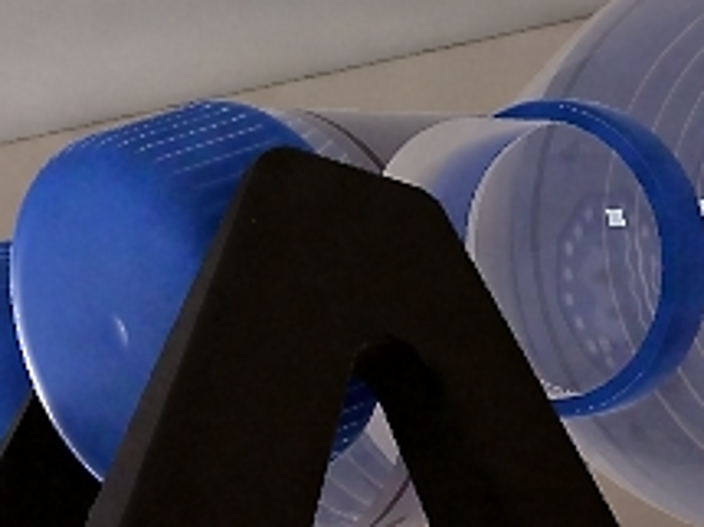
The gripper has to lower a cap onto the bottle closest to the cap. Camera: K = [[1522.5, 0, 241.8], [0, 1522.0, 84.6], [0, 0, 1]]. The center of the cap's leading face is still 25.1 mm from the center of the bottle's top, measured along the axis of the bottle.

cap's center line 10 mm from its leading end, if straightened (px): (149, 292)
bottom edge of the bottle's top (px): (481, 411)
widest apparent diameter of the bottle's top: 293 px
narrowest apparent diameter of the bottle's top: 228 px
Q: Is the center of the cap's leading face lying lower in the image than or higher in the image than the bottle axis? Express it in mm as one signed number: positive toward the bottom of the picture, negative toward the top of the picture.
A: 1
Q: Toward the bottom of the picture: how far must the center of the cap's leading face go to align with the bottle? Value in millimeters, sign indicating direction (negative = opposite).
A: -1
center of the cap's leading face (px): (248, 285)
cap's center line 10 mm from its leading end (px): (148, 321)
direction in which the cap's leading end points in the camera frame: [0.74, -0.18, 0.65]
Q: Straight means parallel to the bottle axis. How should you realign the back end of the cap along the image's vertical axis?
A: Tilt it up
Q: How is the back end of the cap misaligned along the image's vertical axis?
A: Tilted down
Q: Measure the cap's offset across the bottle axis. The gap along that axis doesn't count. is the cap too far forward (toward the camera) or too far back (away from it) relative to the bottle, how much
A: too far back, 2 mm
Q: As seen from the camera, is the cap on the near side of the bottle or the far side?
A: far
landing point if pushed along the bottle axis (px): (453, 270)
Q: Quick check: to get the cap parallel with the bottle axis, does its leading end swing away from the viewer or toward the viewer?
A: away
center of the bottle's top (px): (468, 263)
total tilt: 13°
